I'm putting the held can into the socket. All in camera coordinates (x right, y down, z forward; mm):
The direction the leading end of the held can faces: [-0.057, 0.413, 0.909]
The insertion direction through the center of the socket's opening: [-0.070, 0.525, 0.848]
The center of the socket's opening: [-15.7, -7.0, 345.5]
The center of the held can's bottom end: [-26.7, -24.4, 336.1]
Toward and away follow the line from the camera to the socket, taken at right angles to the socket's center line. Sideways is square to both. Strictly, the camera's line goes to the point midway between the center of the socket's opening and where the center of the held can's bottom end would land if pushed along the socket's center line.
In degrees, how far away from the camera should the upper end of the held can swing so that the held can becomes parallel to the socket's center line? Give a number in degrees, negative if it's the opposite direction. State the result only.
+7.3

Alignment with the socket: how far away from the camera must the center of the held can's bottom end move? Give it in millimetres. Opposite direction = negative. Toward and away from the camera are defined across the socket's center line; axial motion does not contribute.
-10.0

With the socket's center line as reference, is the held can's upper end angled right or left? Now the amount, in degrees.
Left, 0.8 degrees

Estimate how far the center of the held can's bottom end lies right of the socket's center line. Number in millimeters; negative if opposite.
-12.1
